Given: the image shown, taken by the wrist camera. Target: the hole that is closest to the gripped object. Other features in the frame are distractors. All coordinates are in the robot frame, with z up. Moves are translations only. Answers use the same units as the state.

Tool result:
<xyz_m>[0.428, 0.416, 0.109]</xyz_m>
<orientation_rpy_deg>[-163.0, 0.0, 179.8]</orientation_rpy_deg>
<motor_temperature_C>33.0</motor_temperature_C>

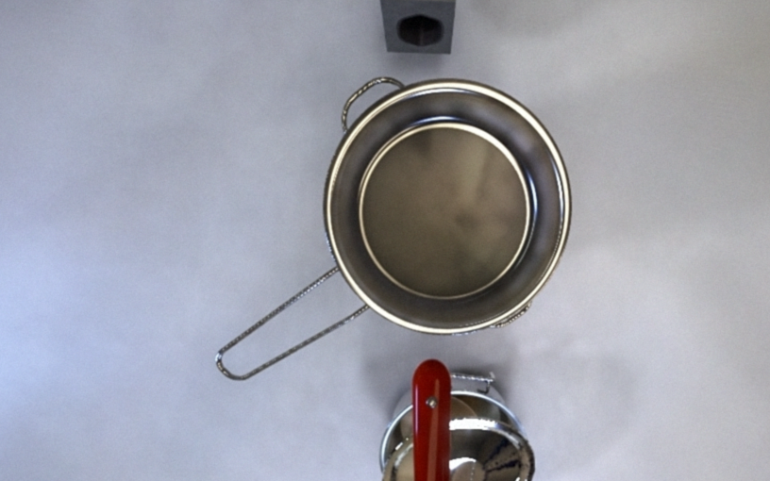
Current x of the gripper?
0.428 m
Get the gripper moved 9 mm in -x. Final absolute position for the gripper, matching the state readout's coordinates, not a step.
[0.419, 0.416, 0.109]
